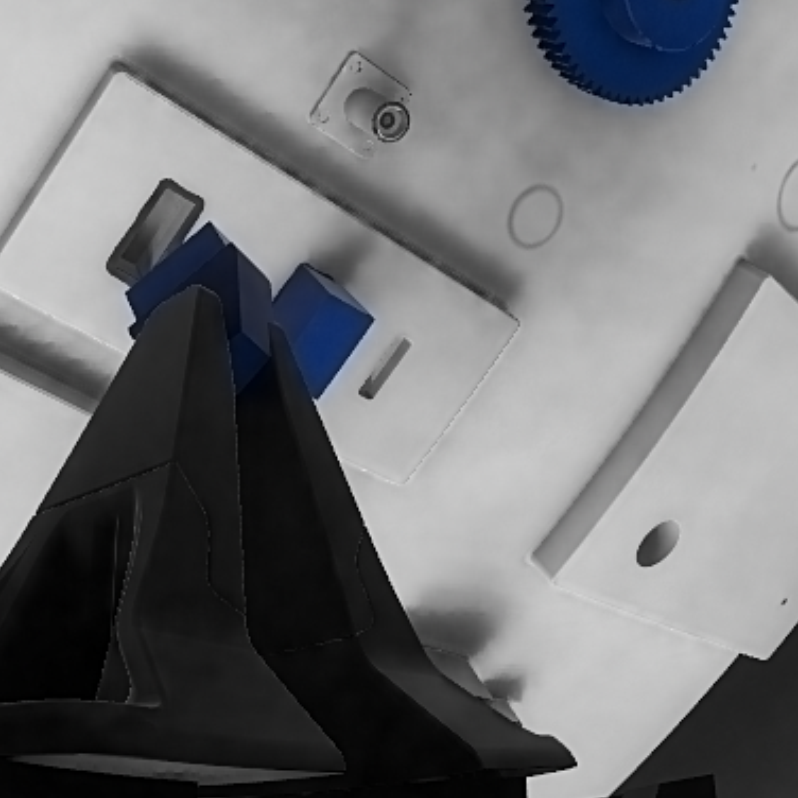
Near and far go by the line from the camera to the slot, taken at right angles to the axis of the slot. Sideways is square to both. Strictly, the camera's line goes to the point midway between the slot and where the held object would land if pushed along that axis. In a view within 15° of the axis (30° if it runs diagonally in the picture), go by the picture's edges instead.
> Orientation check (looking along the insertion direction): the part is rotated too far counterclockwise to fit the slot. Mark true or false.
False
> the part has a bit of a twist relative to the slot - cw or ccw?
cw
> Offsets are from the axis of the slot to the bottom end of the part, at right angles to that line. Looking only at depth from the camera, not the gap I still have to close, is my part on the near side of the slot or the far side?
It's on the near side.
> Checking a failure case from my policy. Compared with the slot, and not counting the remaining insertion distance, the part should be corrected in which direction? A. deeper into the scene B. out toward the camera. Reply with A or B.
A
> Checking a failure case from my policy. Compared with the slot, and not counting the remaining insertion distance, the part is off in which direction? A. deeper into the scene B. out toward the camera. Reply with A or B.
B
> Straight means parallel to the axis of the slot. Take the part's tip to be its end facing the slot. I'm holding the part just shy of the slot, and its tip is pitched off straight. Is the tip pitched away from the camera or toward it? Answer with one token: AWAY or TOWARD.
TOWARD
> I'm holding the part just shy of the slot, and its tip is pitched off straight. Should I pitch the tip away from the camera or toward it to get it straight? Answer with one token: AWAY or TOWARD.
AWAY
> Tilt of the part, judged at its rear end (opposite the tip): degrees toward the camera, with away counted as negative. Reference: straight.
-13°
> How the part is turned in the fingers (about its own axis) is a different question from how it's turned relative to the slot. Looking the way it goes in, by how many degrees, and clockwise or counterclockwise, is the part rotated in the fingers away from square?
It's rotated 13° clockwise away from square.
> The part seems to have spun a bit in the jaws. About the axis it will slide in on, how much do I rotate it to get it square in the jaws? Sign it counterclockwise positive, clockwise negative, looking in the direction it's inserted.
13°
